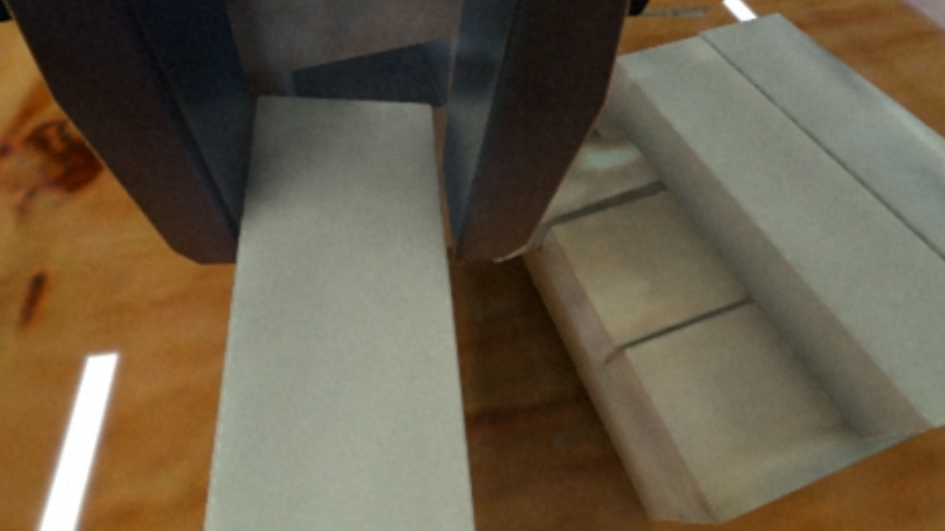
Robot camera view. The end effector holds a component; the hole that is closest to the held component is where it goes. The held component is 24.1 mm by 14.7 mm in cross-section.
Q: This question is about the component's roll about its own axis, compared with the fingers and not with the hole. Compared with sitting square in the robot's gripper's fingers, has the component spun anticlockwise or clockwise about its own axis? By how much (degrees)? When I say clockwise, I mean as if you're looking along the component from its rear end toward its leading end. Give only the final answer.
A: 10° clockwise
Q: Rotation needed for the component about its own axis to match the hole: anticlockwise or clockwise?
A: Anticlockwise
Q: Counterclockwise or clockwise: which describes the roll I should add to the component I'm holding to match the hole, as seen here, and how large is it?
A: Counterclockwise, 11°.
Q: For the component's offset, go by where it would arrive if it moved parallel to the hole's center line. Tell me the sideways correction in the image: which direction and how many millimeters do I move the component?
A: Right, 6 mm
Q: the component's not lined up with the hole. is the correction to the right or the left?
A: to the right
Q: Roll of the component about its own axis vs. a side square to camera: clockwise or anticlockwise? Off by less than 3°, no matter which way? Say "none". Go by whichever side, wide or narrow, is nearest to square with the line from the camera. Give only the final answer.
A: Clockwise
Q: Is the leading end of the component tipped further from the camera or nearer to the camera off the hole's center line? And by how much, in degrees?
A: 9° nearer
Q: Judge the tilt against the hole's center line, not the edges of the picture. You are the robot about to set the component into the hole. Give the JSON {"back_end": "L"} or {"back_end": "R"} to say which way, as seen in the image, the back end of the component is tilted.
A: {"back_end": "L"}
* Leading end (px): (343, 123)
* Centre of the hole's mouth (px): (372, 90)
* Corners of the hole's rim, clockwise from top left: (279, 72), (451, 36), (446, 105), (301, 139)
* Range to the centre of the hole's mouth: 7.5 cm
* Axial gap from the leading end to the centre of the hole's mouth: 4 mm
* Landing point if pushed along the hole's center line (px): (337, 102)
